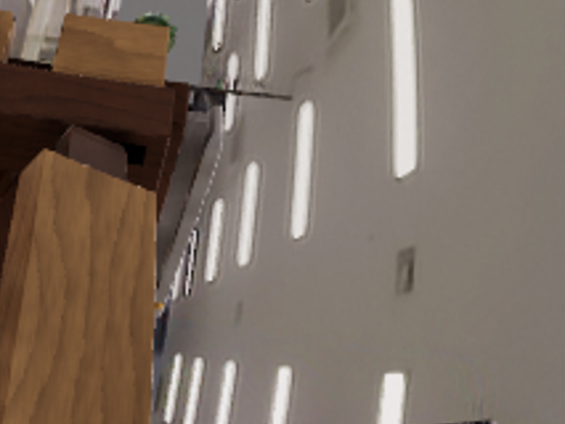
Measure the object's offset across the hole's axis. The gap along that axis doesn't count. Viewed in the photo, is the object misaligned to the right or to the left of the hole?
Left
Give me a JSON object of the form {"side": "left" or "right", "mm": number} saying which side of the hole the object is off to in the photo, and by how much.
{"side": "left", "mm": 2.0}
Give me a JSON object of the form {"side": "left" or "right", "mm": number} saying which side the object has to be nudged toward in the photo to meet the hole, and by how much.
{"side": "right", "mm": 2.0}
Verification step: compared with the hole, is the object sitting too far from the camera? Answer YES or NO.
NO
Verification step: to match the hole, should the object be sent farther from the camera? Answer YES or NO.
YES
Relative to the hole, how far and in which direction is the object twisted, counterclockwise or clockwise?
It's twisted 26° clockwise.
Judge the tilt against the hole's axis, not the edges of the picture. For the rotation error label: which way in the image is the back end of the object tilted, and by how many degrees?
Right, 4°
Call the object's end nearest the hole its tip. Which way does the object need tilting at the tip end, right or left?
Right
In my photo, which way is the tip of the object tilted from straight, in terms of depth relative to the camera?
Away from the camera
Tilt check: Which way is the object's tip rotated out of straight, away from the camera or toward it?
The tip is rotated 5° away from the camera.
